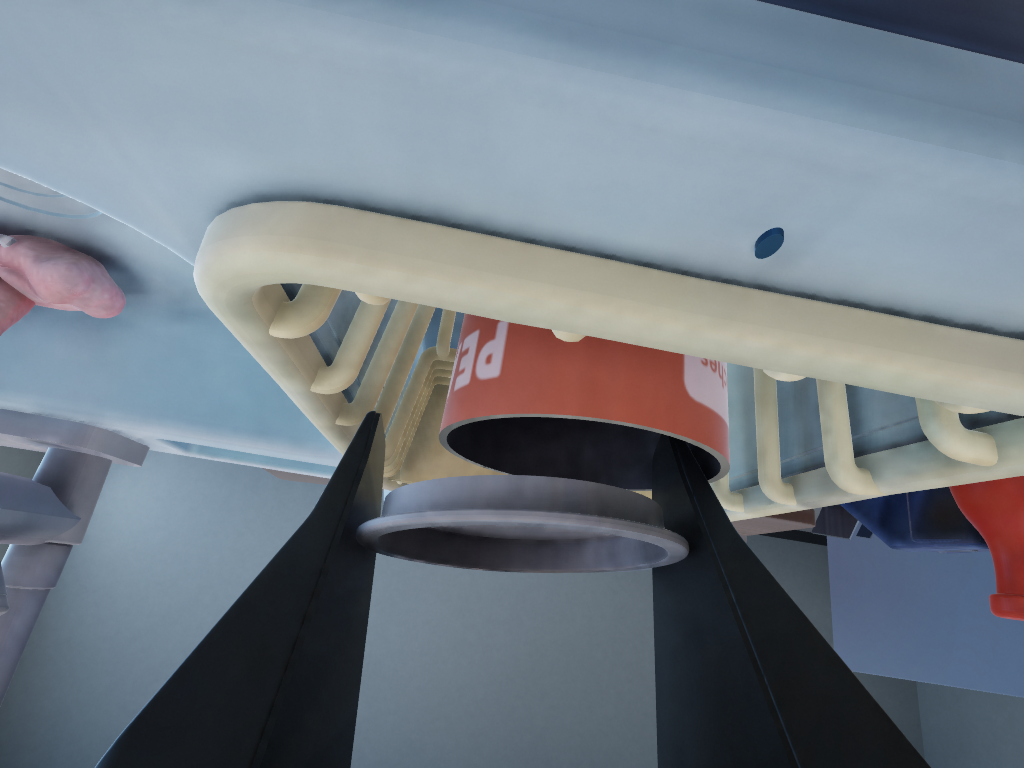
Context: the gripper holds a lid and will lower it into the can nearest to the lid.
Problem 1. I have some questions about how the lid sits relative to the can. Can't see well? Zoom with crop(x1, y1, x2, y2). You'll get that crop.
crop(290, 188, 870, 768)
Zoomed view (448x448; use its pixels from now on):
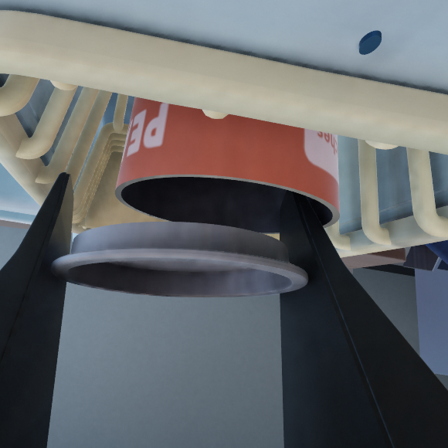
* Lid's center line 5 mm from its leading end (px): (178, 269)
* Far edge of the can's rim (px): (216, 227)
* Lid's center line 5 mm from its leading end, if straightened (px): (176, 269)
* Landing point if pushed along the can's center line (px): (185, 203)

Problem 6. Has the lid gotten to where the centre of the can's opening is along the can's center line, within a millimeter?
No

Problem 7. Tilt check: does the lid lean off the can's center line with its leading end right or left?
Left

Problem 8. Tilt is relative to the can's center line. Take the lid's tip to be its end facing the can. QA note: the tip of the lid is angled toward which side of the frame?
Left

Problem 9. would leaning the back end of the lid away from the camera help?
yes

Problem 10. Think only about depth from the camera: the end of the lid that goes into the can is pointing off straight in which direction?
Away from the camera
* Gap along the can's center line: 13.3 mm
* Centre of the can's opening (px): (222, 209)

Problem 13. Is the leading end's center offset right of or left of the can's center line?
Left

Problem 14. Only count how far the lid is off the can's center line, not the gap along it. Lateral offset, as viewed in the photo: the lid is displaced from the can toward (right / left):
Left
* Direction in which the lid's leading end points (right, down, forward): [0.04, -0.90, 0.44]
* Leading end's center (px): (179, 250)
